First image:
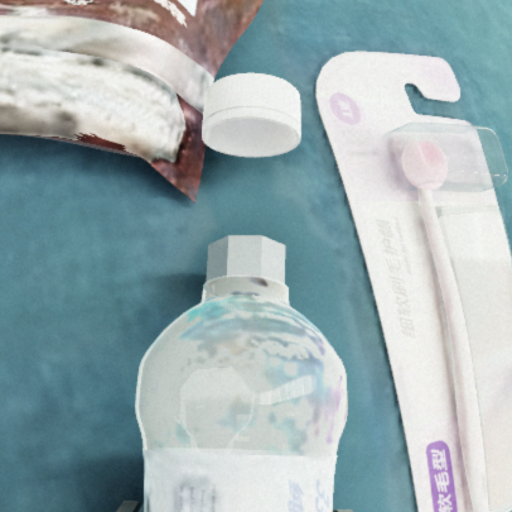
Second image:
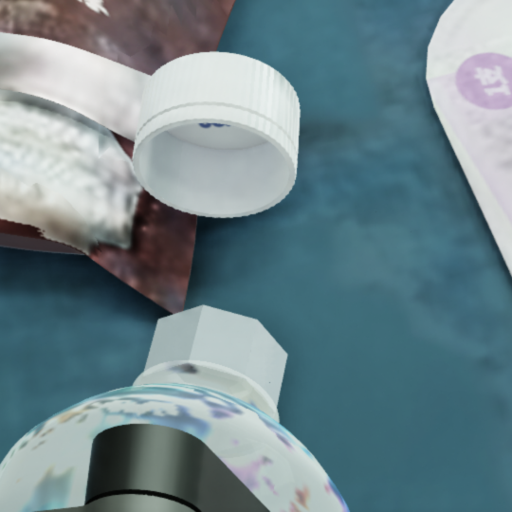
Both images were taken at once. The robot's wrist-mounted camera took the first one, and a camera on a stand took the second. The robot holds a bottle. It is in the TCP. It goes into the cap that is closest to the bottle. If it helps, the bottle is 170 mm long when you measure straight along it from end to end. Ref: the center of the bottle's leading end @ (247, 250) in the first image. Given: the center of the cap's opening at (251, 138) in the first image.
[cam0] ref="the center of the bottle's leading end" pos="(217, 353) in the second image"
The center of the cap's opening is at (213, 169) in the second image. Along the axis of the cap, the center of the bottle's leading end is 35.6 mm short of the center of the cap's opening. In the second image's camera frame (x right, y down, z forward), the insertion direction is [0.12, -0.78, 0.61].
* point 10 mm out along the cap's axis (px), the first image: (250, 166)
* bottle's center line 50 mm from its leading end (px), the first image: (241, 410)
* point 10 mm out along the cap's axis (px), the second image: (208, 213)
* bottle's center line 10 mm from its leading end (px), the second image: (207, 397)
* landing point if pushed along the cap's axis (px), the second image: (234, 190)
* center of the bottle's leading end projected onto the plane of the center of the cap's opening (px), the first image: (251, 148)
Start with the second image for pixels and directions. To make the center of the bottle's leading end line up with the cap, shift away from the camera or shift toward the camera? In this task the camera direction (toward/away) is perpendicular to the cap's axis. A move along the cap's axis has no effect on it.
toward
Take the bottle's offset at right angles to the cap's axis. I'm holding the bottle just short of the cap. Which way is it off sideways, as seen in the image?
Right.
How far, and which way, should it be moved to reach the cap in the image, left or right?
4.2 mm left
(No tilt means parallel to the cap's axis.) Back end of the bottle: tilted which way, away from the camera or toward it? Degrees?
Toward the camera, 8°
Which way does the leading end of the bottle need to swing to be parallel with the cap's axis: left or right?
left
